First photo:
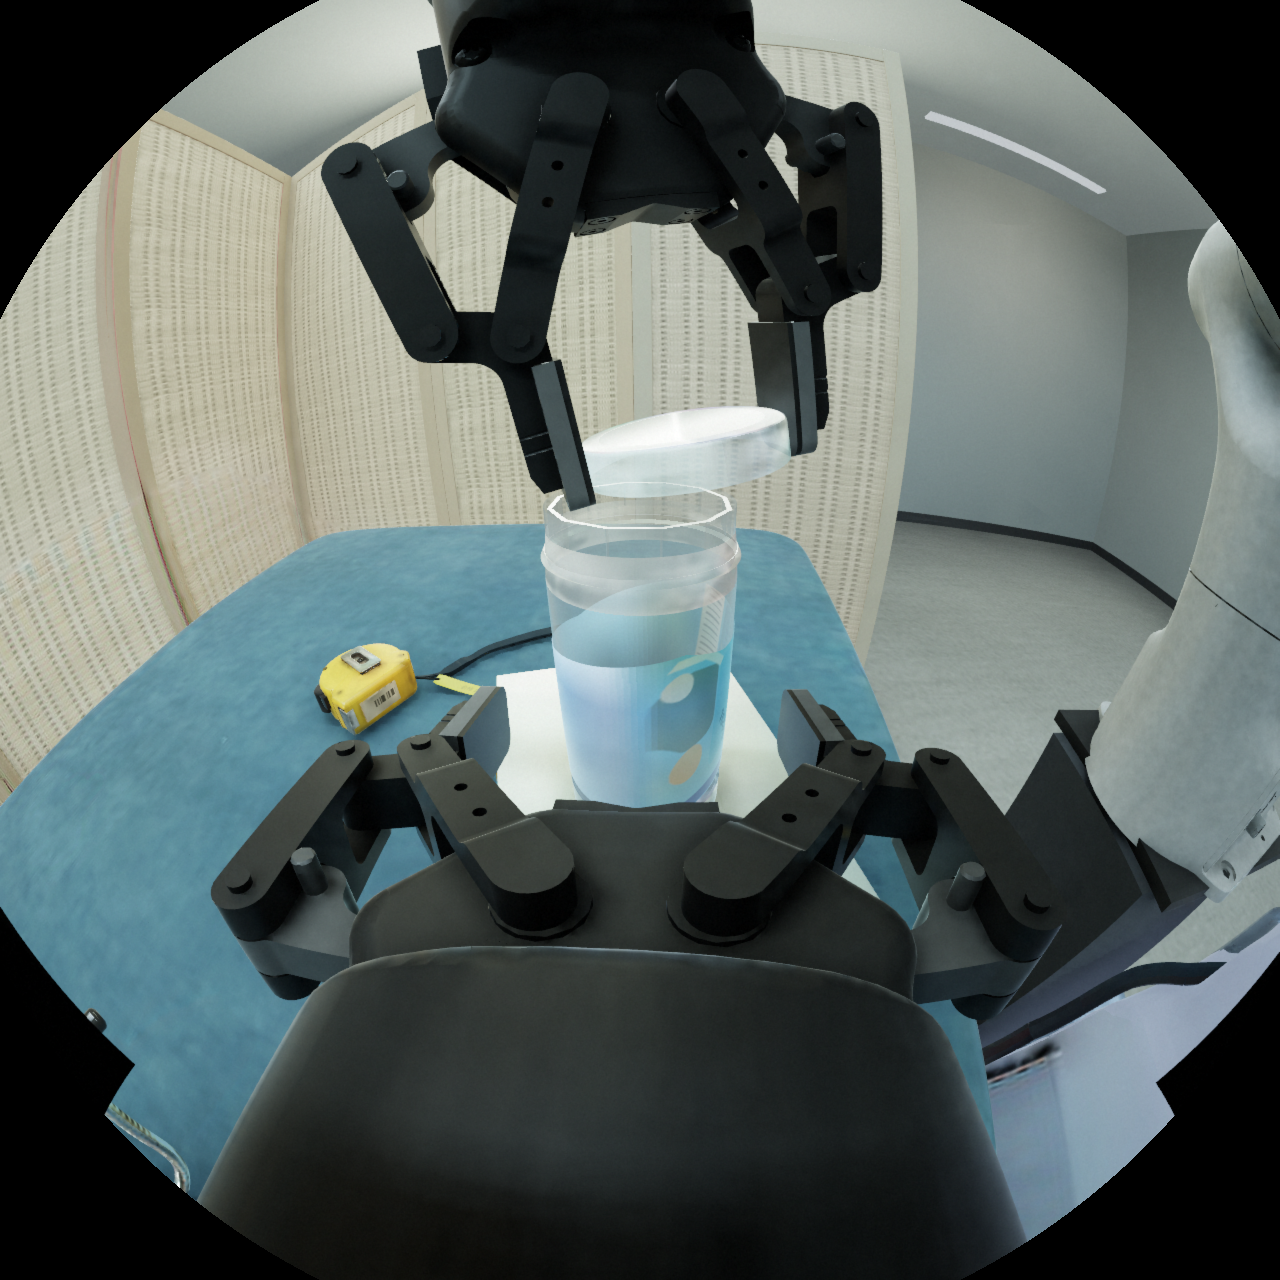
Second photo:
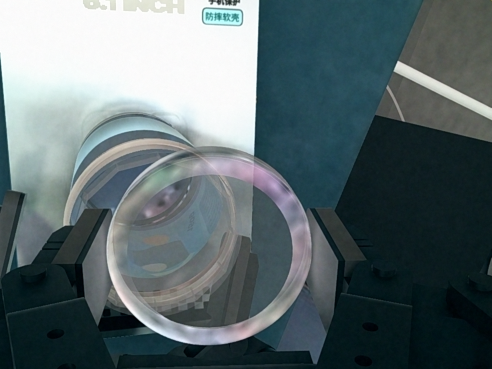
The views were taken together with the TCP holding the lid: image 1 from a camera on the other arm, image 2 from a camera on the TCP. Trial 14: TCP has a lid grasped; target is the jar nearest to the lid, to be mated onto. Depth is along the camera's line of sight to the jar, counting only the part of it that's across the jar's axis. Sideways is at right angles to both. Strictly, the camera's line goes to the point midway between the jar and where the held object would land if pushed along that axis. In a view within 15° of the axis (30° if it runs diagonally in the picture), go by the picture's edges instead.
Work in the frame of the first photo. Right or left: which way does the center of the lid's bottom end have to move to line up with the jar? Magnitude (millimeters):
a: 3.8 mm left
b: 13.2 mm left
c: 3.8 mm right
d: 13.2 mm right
b

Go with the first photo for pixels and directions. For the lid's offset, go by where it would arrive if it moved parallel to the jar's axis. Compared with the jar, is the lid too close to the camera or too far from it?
Too far

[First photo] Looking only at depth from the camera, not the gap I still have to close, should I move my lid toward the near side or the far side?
Toward the near side.

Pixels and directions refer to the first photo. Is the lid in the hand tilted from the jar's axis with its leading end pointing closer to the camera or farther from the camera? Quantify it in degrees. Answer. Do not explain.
3 deg farther
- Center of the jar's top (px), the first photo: (639, 500)
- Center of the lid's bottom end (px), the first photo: (688, 462)
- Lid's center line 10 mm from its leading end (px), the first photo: (682, 427)
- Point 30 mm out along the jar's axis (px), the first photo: (637, 389)
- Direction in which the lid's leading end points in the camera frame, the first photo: [0.19, 0.82, 0.55]
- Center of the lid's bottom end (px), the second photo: (210, 240)
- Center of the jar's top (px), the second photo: (158, 235)
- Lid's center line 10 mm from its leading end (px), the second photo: (211, 253)
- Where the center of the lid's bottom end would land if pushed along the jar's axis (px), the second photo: (204, 230)
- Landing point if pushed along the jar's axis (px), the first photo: (687, 497)
